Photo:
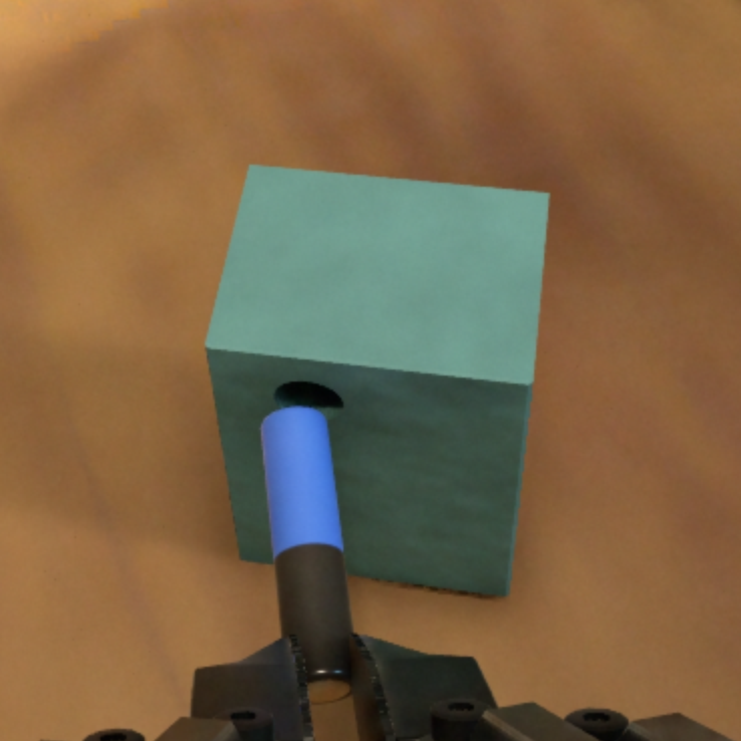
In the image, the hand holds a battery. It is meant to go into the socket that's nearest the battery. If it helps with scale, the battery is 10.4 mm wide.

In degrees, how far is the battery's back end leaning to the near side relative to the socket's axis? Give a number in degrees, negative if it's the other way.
+1

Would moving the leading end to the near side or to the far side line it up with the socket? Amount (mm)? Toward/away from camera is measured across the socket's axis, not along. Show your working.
Leading end at (292, 417), socket at (308, 401)
Gap along the axis ≈ 5.0 mm
Pushed straight in, it lands at (298, 390)
Its miss has a component of 8.4 px to the near side
Scale that way ≈ 3.36 px/mm
Offset = 8.4 / 3.36 = 2.5 mm
Answer: Far side, 2.5 mm

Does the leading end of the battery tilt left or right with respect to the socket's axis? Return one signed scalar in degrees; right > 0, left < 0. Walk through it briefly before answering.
Leading end at (292, 417)
30 mm back along its center line: (313, 595)
If it were straight, that would be at (258, 593)
The difference has a component of 54.4 px right
At about 6.94 px/mm, that's 54.4 / 6.94 = 7.8 mm
Its back end leans asin(7.8 / 30) = 15° that way, so its leading end points left
Answer: -15
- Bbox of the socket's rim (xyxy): [273, 381, 343, 420]
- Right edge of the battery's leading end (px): (325, 416)
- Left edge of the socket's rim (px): (273, 394)
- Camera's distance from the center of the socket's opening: 25.8 cm
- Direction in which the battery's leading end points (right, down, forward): [-0.09, -0.76, 0.65]
